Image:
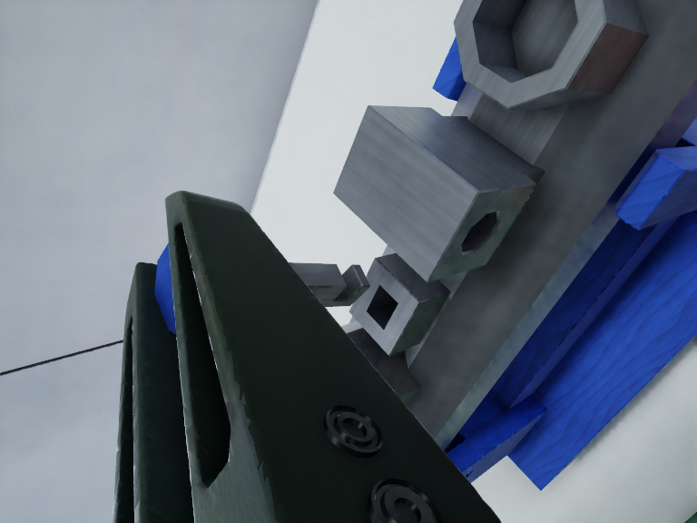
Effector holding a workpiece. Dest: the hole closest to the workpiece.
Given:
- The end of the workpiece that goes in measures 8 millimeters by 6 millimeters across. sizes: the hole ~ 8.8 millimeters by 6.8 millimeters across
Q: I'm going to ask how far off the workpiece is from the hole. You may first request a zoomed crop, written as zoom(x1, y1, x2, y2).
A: zoom(270, 180, 430, 340)
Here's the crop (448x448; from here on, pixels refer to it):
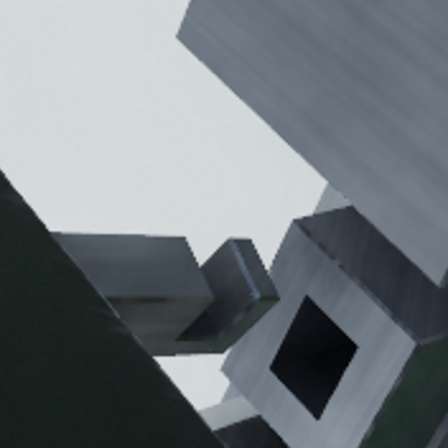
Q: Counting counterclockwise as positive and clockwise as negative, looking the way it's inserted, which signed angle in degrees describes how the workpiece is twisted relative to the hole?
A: -15°
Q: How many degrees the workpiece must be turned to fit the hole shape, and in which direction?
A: 15° counterclockwise
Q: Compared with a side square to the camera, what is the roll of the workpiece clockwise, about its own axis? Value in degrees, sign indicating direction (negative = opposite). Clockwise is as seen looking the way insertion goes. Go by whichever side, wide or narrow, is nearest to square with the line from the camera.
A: -34
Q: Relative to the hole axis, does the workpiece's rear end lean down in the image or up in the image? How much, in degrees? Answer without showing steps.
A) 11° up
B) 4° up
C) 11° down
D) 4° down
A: A
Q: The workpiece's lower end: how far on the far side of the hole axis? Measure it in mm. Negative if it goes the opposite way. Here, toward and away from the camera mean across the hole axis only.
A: -3.6
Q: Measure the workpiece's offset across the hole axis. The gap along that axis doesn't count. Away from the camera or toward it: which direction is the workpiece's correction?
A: Away from the camera.
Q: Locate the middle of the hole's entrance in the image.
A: (312, 358)
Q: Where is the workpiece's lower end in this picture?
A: (238, 296)
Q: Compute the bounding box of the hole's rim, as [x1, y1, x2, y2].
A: [268, 293, 359, 422]
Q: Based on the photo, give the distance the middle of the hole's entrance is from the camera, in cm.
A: 13.2 cm
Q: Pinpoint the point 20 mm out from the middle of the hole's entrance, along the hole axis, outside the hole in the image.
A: (133, 417)
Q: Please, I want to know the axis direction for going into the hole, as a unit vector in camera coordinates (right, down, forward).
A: [0.71, -0.17, 0.68]
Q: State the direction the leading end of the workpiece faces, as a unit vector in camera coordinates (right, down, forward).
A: [0.73, 0.03, 0.68]
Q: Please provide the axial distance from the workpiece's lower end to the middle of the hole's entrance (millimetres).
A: 9.4 mm
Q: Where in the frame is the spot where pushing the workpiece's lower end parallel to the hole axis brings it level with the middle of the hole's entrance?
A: (318, 274)
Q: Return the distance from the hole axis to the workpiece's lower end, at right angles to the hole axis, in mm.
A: 7.4 mm
